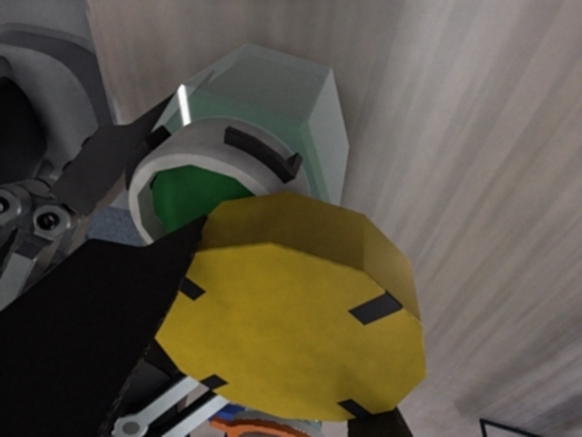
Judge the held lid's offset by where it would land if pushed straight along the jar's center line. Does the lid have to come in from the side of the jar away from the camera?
Yes

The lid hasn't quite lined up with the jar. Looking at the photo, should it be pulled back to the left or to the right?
It should be pulled back to the left.

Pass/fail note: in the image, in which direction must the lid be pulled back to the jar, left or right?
Left

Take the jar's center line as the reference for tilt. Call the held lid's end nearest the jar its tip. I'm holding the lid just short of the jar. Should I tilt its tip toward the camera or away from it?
Toward the camera.

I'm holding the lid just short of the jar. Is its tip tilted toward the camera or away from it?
Away from the camera.

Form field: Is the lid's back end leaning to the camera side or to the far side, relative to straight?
The back end leans 4° to the camera side.
